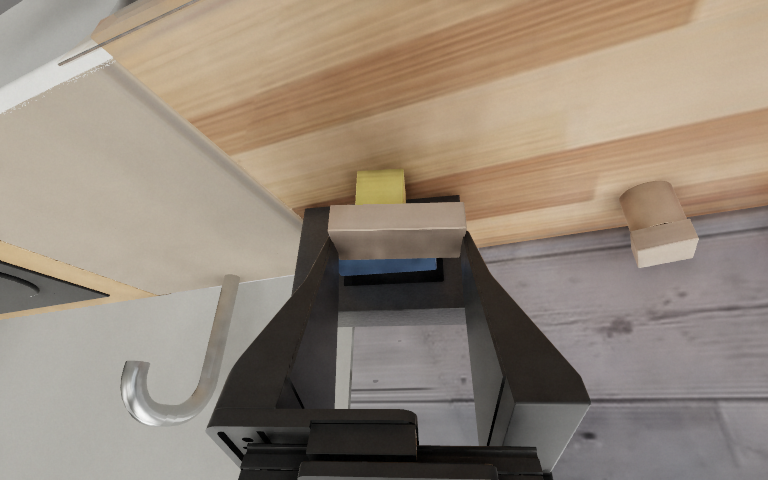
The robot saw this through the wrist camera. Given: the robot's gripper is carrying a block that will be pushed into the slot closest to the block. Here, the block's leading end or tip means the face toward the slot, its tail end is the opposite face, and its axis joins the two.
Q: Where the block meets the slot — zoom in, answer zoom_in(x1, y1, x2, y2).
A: zoom_in(240, 150, 500, 410)
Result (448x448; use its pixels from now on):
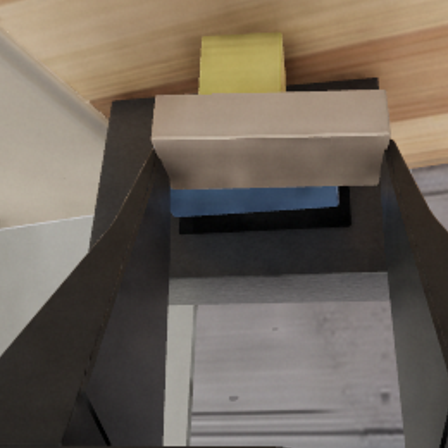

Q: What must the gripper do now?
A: Tilt the block's tail end 7° left, pivoting on its leading end. Shift the block 8 mm left and 6 mm away from the camera. Then slide it straight in.

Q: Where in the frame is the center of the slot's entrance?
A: (262, 210)

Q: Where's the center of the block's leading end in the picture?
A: (273, 167)

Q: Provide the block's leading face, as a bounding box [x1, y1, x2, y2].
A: [170, 144, 378, 190]

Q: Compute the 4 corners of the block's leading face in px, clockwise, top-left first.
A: (174, 148), (374, 144), (378, 187), (170, 190)

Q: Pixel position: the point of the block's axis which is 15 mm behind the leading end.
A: (271, 141)

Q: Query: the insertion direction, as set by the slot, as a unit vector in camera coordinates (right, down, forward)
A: [0.20, 0.46, 0.87]

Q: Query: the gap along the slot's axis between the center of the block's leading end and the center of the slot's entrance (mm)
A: 38

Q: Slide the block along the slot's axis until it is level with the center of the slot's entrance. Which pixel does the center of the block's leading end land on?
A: (291, 216)

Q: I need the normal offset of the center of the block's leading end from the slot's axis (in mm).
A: 10
